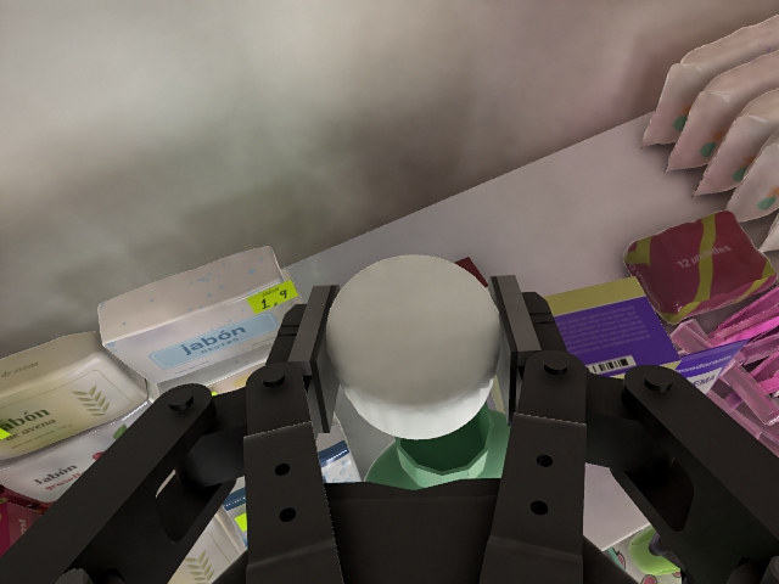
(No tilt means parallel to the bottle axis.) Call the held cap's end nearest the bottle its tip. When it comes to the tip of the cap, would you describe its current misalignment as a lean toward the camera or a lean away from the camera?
Away
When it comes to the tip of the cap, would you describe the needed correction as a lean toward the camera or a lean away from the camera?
Toward
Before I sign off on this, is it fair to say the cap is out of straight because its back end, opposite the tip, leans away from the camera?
No
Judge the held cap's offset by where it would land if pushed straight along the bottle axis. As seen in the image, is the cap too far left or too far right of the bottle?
Too far left
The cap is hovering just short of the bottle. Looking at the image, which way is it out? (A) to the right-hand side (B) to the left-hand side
B
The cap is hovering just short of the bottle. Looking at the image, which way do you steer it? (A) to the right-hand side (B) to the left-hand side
A
